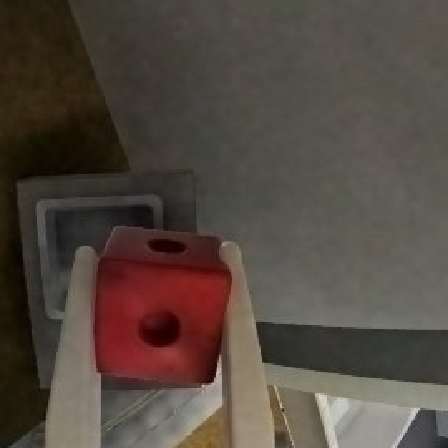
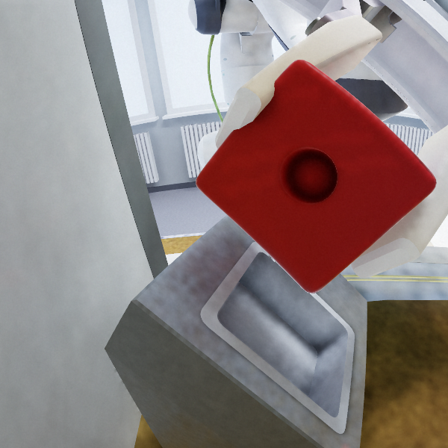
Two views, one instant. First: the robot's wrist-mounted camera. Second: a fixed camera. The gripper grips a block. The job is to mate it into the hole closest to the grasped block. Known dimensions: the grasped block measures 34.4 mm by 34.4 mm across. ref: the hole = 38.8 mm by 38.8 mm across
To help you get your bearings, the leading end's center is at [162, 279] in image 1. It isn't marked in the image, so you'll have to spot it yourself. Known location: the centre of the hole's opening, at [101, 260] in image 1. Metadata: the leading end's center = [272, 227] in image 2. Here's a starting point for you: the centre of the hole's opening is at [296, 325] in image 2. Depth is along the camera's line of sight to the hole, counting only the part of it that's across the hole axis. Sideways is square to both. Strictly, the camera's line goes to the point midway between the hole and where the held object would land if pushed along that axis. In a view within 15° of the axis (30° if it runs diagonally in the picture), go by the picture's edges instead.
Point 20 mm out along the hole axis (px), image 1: [91, 275]
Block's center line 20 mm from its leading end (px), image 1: [160, 305]
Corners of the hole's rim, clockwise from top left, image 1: [44, 208], [152, 203], [158, 309], [54, 311]
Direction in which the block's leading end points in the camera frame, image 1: [0.04, -0.17, 0.98]
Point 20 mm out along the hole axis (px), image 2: [352, 281]
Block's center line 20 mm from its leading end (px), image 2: [329, 168]
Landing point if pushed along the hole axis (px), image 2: [237, 265]
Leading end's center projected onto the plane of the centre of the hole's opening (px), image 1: [163, 267]
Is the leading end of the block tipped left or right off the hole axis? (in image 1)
Left
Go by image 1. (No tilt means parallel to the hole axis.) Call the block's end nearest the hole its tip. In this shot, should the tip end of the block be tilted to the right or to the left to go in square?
It should be tilted to the right.
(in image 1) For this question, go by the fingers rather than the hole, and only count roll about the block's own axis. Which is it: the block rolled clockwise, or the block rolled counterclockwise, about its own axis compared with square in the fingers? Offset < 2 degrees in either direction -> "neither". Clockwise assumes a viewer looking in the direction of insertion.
Clockwise
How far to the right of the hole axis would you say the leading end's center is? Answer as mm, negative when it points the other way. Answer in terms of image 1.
+22
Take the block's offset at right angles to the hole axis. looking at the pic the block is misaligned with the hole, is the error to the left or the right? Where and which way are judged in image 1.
to the right
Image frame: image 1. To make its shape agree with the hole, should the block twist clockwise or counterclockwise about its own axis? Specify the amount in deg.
9 degrees counterclockwise
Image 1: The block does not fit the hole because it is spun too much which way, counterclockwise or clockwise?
clockwise
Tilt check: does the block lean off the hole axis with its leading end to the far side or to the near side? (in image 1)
Near side
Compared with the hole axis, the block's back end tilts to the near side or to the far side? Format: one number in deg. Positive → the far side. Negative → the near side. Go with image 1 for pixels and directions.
+5
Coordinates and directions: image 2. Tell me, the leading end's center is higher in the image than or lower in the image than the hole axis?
Higher
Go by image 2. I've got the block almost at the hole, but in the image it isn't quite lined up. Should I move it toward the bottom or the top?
bottom
